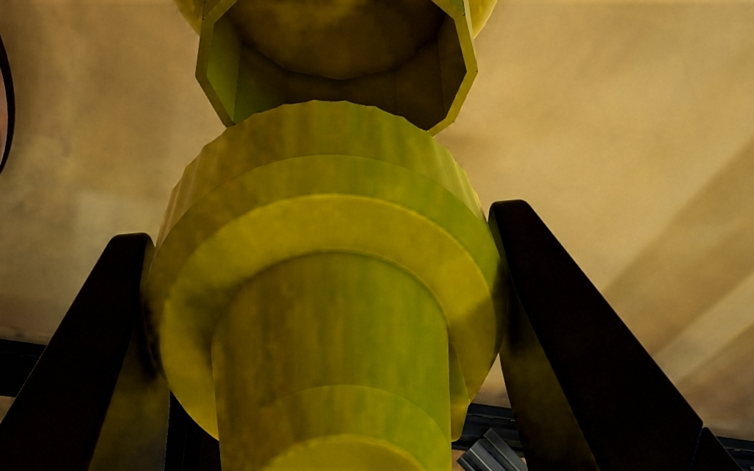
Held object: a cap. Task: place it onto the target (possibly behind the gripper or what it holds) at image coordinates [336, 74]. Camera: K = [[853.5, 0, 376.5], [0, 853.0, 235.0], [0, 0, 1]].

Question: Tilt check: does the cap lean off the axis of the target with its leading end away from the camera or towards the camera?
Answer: away
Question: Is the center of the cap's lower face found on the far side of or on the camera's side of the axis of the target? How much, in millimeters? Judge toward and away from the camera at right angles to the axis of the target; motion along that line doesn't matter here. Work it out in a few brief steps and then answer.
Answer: Leading end at (325, 252), target at (336, 74)
Gap along the axis ≈ 16.5 mm
Pushed straight on, it lands at (326, 157)
Its miss has a component of 82.8 px away from the camera
Scale that way ≈ 5.38 px/mm
Offset = 82.8 / 5.38 = 15.4 mm
Answer: far side, 15.4 mm
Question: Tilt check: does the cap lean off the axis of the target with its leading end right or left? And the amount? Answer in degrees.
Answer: left, 2°
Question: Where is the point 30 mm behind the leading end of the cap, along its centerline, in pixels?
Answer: (334, 403)
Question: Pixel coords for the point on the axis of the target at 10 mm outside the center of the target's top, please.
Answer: (336, 131)
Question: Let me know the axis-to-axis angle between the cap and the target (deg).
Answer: 25°
